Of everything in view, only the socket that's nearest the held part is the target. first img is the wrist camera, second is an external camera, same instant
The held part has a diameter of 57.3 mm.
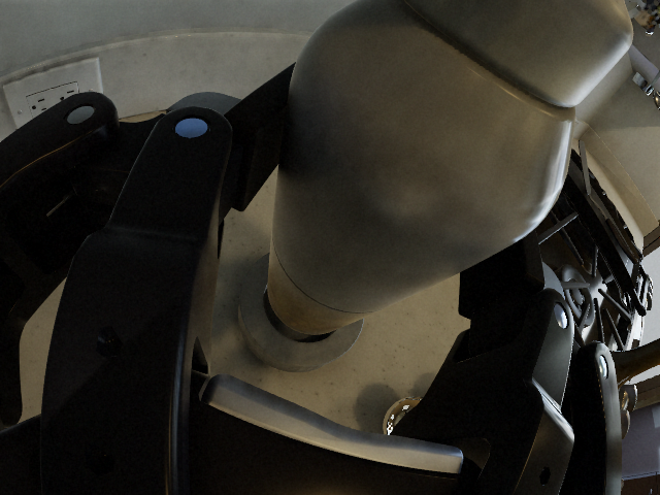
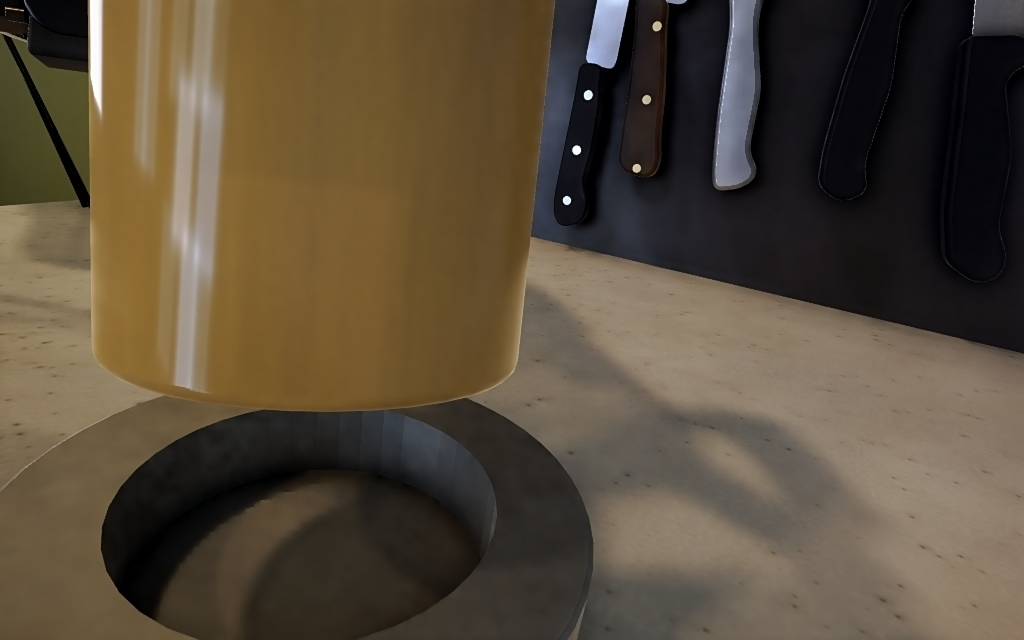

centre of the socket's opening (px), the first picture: [305, 301]
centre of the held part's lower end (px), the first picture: [313, 289]
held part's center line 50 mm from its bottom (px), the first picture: [331, 264]
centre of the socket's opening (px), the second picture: [318, 492]
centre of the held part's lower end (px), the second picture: [326, 353]
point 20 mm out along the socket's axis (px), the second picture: [323, 383]
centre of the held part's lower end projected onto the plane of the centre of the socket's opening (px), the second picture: [320, 489]
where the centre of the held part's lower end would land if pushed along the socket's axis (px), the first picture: [304, 302]
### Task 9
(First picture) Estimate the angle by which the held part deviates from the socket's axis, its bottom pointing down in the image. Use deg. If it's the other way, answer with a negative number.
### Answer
-10
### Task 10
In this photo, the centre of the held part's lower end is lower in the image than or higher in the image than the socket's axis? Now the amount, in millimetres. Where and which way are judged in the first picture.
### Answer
lower, 0.6 mm
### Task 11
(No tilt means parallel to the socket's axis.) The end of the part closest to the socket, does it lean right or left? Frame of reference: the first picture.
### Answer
It leans right.
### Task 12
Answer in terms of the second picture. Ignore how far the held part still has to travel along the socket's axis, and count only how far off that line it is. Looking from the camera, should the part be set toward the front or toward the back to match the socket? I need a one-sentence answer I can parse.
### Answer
It should be set toward the front.
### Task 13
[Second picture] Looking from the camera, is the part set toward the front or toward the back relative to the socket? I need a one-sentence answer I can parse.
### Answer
It is set toward the back.
